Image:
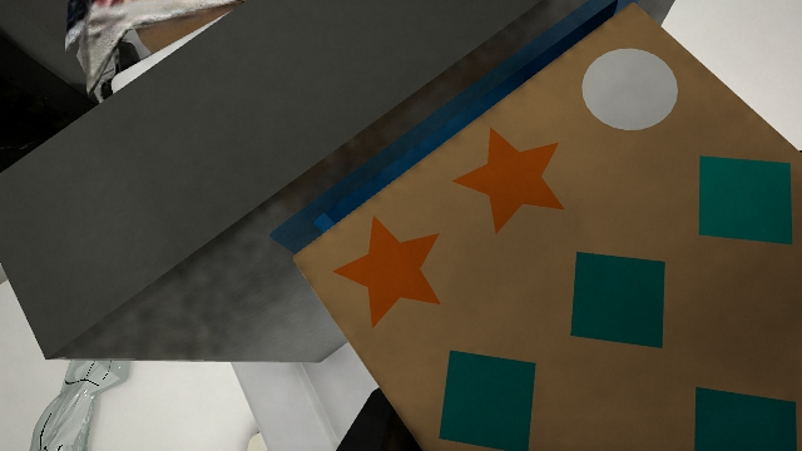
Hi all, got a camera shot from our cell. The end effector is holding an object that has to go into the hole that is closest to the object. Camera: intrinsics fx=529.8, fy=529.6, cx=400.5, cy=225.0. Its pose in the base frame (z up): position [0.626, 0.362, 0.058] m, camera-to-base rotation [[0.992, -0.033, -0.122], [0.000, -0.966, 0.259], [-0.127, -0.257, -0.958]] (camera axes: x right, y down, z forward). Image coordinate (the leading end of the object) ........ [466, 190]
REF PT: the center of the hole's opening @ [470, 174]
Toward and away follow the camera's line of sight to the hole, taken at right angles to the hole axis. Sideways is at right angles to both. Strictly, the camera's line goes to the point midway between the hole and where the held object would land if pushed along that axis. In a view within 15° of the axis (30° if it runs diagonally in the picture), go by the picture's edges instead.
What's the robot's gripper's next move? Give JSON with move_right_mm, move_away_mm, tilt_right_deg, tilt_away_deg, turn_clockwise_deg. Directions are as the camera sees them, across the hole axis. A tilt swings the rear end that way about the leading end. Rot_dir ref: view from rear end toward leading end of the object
{"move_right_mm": 2.5, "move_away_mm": 11.9, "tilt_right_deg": 0, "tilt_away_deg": 0, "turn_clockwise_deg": 0}
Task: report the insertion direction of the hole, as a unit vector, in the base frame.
[-0.58, 0.81, 0.00]
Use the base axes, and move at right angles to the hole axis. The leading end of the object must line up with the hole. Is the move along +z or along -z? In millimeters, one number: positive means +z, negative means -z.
-11.1
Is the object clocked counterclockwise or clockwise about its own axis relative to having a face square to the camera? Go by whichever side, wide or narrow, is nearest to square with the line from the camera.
Clockwise
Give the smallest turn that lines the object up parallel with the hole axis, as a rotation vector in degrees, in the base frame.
[0, 0, 0]
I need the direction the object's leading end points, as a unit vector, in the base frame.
[-0.59, 0.81, 0.00]
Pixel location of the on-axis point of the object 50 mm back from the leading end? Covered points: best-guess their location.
[662, 425]
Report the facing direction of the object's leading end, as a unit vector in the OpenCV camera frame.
[-0.58, -0.76, 0.28]
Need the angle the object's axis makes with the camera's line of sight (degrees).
75.1 degrees
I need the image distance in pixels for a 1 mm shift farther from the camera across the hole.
1.3
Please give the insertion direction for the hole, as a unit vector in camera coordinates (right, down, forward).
[-0.58, -0.76, 0.28]
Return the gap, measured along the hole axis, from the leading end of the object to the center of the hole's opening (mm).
5.2 mm
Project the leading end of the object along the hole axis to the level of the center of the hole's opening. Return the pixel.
[449, 169]
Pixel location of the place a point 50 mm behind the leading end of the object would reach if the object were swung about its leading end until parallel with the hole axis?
[661, 426]
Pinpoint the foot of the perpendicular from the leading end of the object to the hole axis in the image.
[486, 193]
